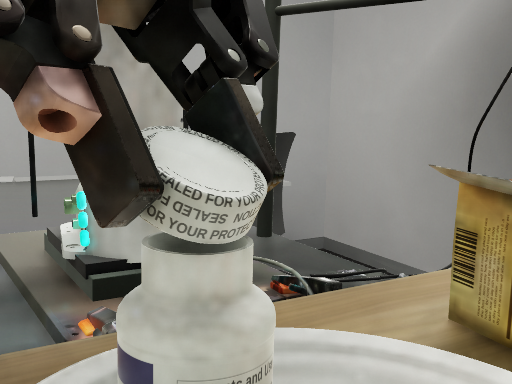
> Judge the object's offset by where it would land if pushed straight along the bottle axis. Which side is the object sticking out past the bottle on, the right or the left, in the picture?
left

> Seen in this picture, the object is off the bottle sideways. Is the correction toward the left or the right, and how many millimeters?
Toward the right, 3.9 mm

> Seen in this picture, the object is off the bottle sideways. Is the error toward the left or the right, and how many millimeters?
Toward the left, 3.9 mm

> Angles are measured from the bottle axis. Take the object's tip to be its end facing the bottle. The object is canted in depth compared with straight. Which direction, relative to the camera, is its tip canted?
Away from the camera

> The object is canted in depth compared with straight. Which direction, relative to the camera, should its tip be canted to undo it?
Toward the camera

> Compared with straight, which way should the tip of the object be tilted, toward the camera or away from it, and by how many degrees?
Toward the camera, 20°

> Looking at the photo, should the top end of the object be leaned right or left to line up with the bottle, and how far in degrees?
Left, 20°

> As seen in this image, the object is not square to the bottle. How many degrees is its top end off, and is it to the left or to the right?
20 degrees, to the right

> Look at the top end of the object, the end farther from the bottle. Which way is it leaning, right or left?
Right
